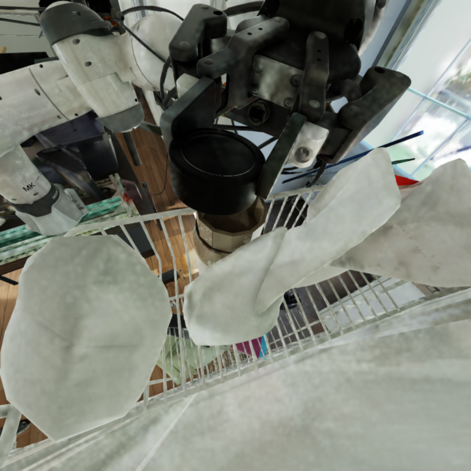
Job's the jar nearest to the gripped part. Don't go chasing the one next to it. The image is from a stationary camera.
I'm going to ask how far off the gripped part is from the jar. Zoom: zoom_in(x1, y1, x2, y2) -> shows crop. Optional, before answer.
zoom_in(150, 120, 330, 300)
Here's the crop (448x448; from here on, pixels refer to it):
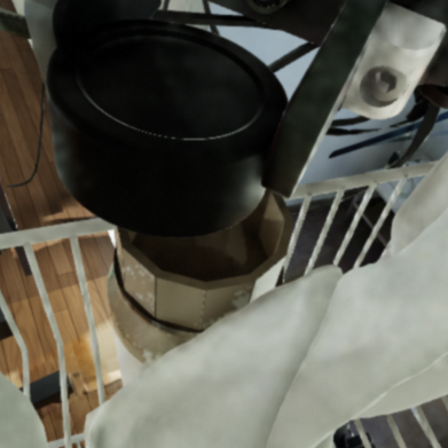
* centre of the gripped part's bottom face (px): (164, 160)
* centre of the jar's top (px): (205, 214)
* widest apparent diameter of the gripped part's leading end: 213 px
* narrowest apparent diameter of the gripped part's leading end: 137 px
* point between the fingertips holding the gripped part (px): (154, 111)
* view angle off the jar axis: 43 degrees
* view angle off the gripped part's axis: 50 degrees
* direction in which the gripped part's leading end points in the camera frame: [-0.19, 0.58, 0.79]
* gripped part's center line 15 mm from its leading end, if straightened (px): (165, 98)
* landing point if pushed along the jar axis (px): (164, 183)
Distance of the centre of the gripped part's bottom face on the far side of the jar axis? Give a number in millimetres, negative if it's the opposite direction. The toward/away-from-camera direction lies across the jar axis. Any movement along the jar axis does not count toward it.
+8.5
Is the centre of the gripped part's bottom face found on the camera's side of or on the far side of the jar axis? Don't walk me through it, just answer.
far side
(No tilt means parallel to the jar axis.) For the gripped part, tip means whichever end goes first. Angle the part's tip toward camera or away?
away
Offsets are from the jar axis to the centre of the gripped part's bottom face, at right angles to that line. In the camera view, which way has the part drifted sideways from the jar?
To the left
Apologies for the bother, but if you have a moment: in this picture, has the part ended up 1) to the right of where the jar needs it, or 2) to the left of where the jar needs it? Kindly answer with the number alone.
2
